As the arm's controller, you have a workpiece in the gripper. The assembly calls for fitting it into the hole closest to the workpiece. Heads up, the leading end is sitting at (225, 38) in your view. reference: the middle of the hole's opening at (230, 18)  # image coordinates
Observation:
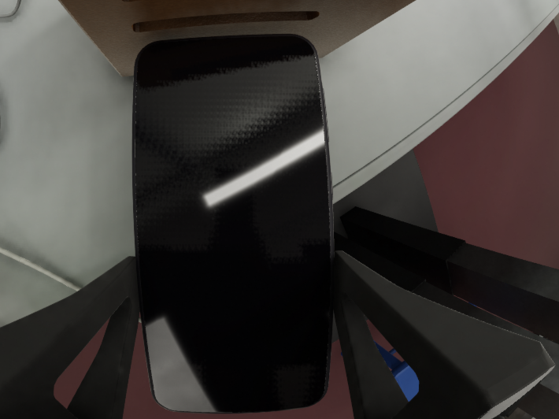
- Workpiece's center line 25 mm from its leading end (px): (228, 102)
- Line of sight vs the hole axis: 68 deg
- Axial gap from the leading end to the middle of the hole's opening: 4.8 mm
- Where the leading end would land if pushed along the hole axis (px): (223, 26)
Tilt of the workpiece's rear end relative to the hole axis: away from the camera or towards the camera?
Towards
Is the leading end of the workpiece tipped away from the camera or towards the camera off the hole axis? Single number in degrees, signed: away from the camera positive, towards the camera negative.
9
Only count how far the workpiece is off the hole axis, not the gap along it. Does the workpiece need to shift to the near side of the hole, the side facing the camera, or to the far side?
near
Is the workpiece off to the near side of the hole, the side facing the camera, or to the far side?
far
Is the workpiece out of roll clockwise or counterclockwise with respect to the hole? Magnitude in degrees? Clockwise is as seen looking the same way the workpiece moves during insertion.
9 deg counterclockwise
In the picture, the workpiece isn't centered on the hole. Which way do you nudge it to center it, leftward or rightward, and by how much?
Rightward, 2.8 mm
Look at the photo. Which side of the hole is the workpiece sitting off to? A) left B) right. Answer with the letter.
A
